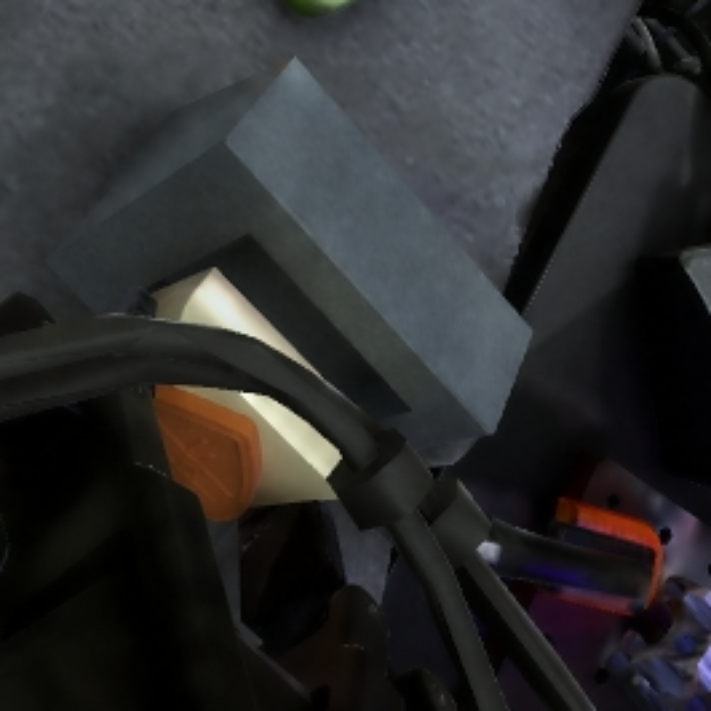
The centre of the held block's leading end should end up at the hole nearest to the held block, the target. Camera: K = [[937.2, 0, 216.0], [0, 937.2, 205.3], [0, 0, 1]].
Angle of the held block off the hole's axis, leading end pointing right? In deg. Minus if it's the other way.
-4
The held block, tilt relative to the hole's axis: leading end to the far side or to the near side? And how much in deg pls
near side, 1 degree
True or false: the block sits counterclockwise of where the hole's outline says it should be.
False.
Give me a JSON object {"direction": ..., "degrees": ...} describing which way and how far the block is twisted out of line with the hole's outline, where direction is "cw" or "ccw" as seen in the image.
{"direction": "cw", "degrees": 3}
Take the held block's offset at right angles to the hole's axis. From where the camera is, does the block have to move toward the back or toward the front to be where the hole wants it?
front
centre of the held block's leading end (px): (220, 372)
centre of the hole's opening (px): (256, 352)
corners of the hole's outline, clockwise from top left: (121, 301), (249, 232), (412, 410), (263, 447)
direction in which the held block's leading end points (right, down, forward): [0.42, -0.64, 0.64]
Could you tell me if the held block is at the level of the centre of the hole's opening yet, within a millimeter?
no
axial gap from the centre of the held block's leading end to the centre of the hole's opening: 7.1 mm
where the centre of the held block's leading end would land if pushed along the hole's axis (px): (235, 350)
